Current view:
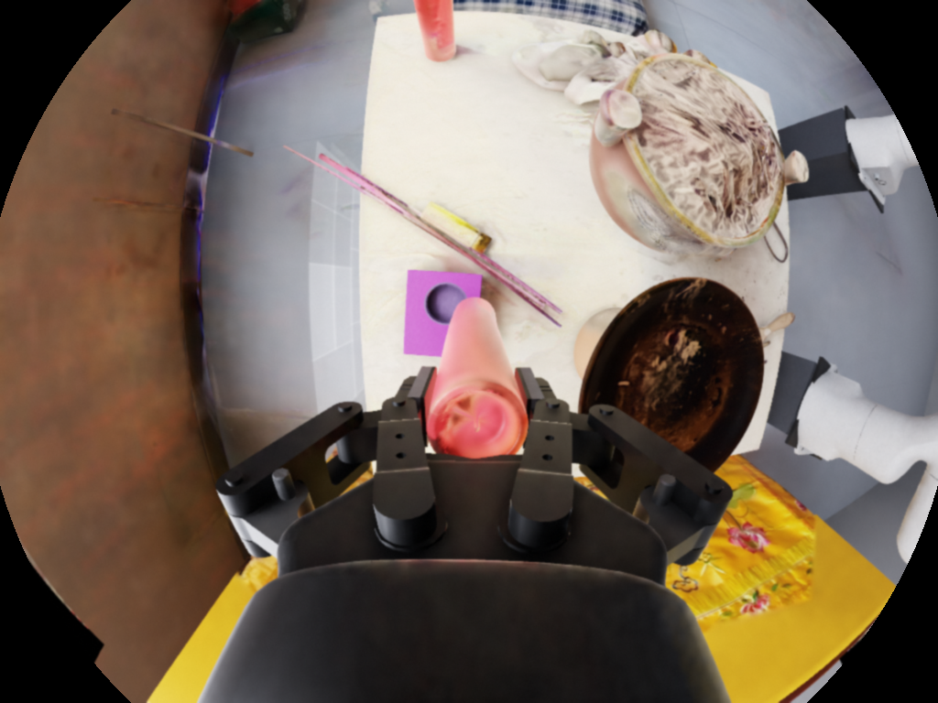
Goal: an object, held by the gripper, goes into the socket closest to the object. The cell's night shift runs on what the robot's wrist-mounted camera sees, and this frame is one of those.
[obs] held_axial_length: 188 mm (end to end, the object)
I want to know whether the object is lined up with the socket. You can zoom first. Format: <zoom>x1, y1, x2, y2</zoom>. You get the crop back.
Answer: <zoom>370, 240, 530, 400</zoom>
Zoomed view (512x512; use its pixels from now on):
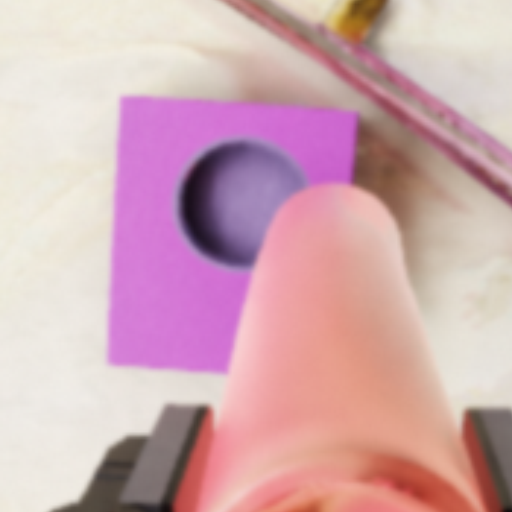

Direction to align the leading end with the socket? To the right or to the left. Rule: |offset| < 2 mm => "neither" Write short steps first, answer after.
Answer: Leading end at [333, 247], socket at [242, 205]
Gap along the axis ≈ 23.5 mm
Pushed straight in, it lands at [332, 238]
Its miss has a component of 89.9 px to the right
Scale that way ≈ 3.35 px/mm
Offset = 89.9 / 3.35 = 26.8 mm
Answer: left

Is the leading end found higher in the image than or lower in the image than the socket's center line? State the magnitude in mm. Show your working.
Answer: Leading end at [333, 247], socket at [242, 205]
Gap along the axis ≈ 23.5 mm
Pushed straight in, it lands at [332, 238]
Its miss has a component of 33.7 px toward the bottom of the picture
Scale that way ≈ 3.33 px/mm
Offset = 33.7 / 3.33 = 10.1 mm
Answer: 10.1 mm lower

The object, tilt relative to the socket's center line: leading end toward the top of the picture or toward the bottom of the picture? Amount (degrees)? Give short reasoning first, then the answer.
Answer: Leading end at [333, 247]
50 mm back along its center line: [336, 291]
If it were straight, that would be at [337, 272]
The difference has a component of 18.8 px toward the bottom of the picture
At about 4.27 px/mm, that's 18.8 / 4.27 = 4.4 mm
Its rear end leans asin(4.4 / 50) = 5° that way, so its leading end points toward the top of the picture
Answer: 5° up
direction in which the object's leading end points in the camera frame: [0.00, -0.30, 0.95]
